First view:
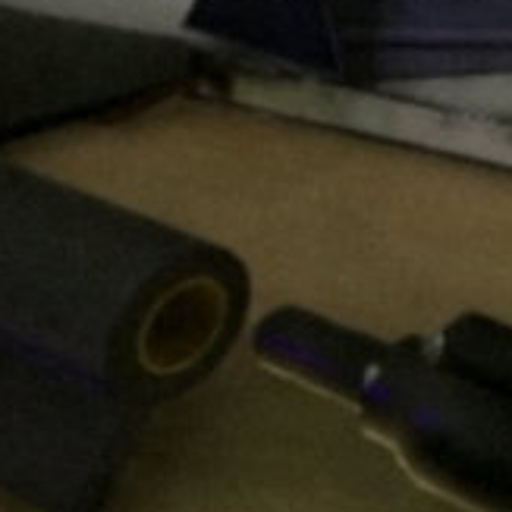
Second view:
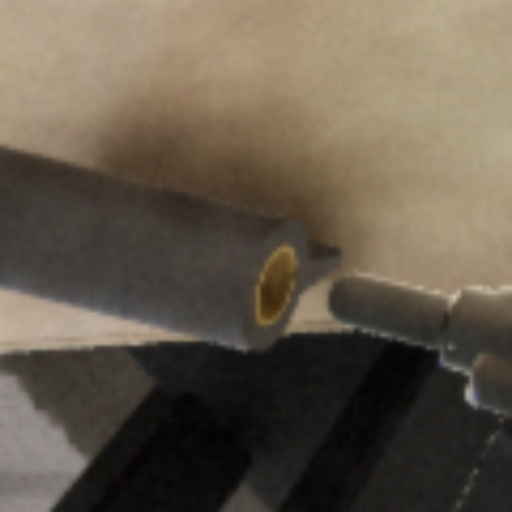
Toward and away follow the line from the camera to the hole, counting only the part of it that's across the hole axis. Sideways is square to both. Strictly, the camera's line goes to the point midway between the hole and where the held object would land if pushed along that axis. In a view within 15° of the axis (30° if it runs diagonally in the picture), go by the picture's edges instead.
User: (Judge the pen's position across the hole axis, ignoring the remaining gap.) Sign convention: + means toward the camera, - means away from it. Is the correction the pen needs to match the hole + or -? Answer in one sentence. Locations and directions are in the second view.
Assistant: The correction is -.
